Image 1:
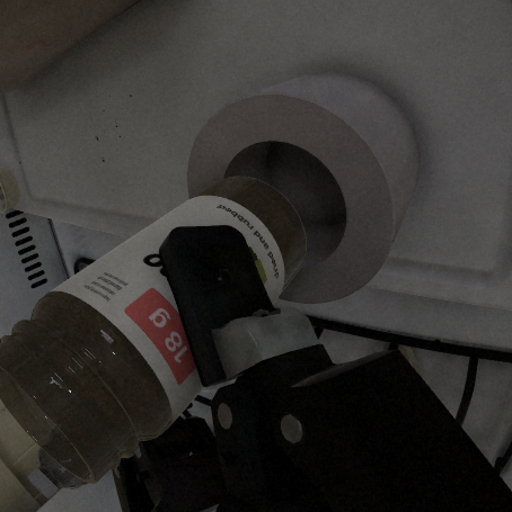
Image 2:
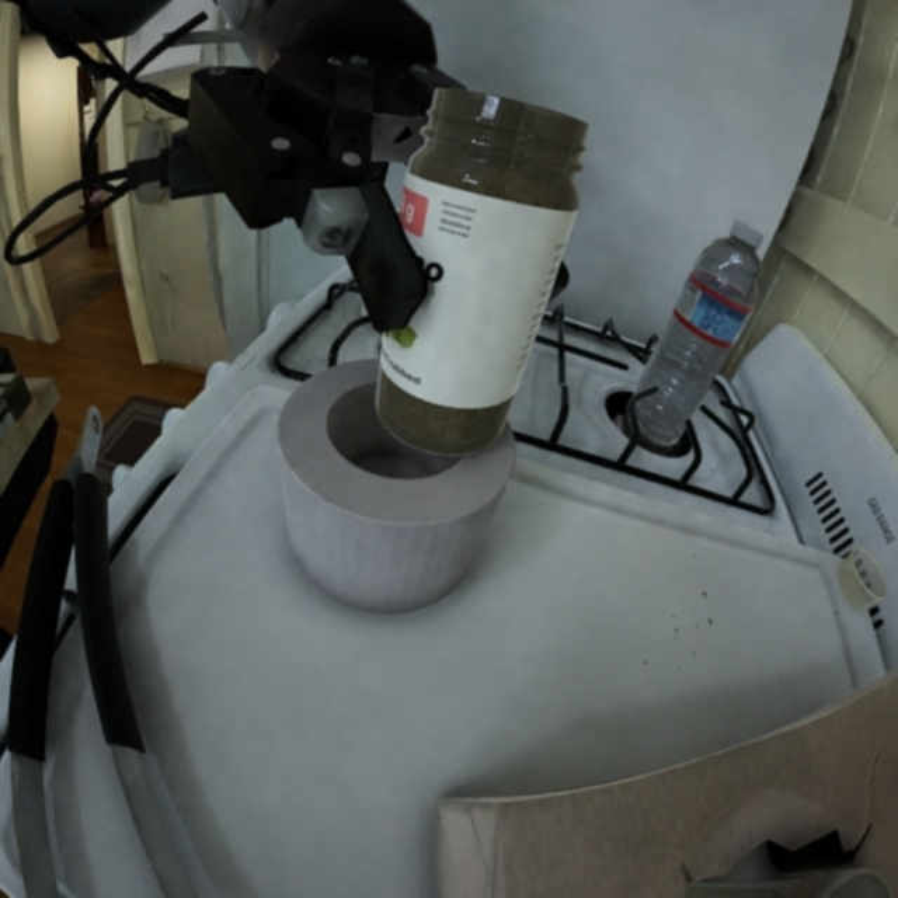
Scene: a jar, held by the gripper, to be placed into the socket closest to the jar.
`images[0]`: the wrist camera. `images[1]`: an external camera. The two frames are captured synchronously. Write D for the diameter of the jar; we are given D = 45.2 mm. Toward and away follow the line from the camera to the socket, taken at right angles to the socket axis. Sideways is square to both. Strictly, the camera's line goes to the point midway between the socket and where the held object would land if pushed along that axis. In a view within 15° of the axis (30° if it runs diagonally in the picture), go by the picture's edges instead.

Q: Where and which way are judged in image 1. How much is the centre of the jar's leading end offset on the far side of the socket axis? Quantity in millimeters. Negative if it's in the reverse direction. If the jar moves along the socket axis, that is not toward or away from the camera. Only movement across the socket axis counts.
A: +15.3

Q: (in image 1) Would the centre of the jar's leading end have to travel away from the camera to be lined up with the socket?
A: No

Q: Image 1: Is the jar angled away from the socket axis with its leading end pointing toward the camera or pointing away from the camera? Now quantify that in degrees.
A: 0°
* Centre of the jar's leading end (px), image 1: [252, 231]
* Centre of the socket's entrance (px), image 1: [280, 208]
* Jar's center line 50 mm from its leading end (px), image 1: [168, 306]
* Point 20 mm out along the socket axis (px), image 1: [252, 233]
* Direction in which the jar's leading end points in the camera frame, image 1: [0.53, -0.40, 0.75]
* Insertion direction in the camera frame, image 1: [0.54, -0.39, 0.75]
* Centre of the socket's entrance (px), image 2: [399, 424]
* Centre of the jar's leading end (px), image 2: [439, 412]
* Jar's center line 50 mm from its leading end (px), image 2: [470, 279]
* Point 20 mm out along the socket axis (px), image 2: [407, 375]
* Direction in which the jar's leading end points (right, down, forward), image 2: [-0.19, 0.71, 0.68]
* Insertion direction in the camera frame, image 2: [-0.19, 0.71, 0.68]
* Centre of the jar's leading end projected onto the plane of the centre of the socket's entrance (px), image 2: [439, 416]
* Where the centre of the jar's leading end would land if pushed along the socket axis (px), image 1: [254, 229]

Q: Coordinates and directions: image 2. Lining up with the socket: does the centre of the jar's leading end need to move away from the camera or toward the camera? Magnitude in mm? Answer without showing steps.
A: Toward, 8.4 mm

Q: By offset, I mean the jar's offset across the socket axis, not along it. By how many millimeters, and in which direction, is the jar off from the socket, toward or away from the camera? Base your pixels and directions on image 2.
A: 8.4 mm away from the camera
